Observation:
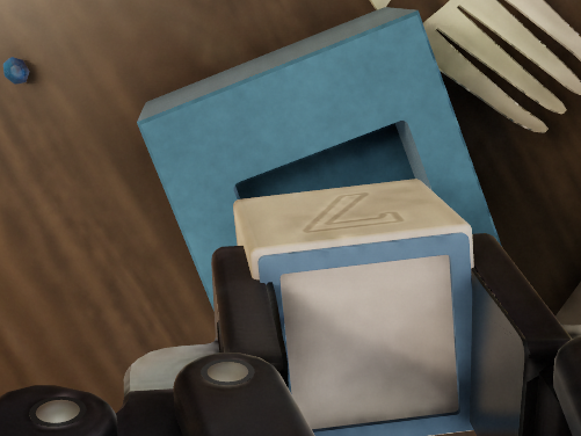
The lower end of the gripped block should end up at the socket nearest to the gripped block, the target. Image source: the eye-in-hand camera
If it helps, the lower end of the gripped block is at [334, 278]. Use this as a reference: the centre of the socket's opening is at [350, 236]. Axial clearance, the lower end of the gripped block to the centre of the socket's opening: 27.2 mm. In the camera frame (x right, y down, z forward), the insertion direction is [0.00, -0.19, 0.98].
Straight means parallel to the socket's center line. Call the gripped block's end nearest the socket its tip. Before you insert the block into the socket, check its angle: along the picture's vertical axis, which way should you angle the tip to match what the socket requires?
Down
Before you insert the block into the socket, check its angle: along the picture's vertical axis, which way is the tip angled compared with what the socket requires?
Up
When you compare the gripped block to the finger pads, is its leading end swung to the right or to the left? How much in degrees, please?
left, 1°
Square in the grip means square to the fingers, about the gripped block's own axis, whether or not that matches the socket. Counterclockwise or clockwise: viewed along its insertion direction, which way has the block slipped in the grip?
It has slipped counterclockwise in the grip.
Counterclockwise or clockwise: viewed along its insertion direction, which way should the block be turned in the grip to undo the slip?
It should be turned clockwise in the grip.
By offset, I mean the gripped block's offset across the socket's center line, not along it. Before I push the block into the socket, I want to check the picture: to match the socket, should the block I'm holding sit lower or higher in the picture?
higher
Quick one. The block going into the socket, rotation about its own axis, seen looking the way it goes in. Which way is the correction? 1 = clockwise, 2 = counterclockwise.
2
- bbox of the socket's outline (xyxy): [231, 117, 467, 350]
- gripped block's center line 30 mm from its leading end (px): [373, 344]
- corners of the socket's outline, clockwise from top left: [231, 185], [405, 117], [467, 286], [297, 350]
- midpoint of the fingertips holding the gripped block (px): [350, 293]
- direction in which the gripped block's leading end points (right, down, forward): [-0.06, -0.24, 0.97]
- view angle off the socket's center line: 14°
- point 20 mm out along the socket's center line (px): [366, 261]
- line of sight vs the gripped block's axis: 20°
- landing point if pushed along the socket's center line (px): [317, 242]
